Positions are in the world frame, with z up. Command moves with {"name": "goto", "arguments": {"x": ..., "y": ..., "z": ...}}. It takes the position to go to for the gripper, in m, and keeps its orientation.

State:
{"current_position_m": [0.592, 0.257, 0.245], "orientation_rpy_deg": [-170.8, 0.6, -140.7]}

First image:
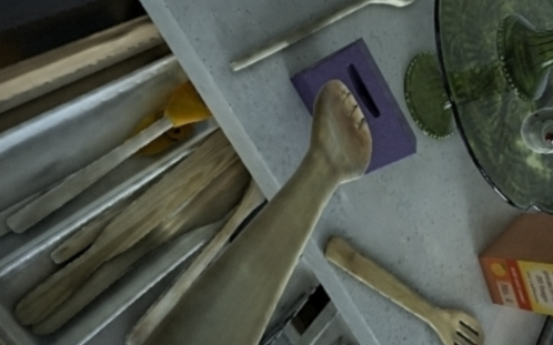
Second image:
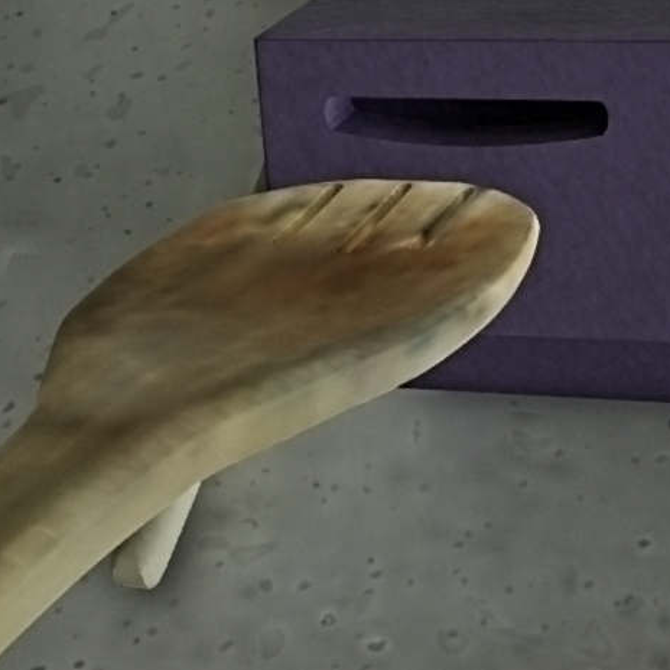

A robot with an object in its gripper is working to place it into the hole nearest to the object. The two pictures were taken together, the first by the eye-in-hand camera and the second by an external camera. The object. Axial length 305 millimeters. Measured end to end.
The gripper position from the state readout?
[0.592, 0.257, 0.245]

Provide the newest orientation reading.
[-170.8, 0.6, -140.7]
